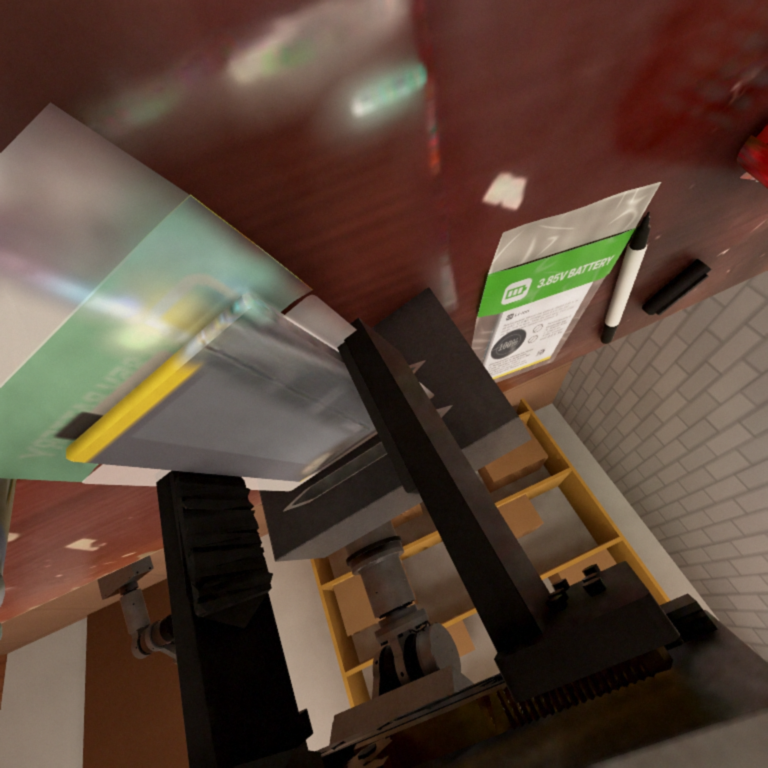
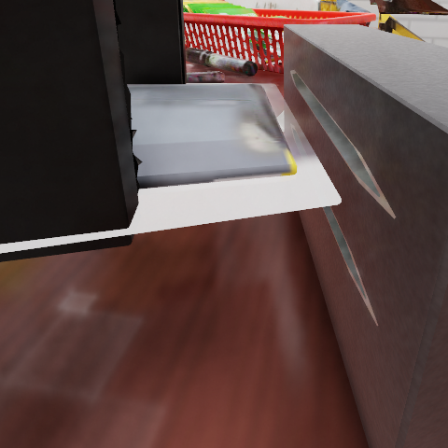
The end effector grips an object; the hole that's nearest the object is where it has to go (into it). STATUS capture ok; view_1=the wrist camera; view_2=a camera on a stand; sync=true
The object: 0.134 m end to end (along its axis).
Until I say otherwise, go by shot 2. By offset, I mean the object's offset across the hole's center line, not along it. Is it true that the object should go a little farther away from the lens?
No
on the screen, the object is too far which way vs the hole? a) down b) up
a
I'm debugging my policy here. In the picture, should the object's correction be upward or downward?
Upward
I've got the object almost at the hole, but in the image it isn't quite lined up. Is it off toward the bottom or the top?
bottom
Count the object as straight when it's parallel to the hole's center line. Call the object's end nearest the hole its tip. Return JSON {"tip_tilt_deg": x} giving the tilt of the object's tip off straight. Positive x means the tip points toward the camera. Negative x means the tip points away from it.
{"tip_tilt_deg": -3.3}
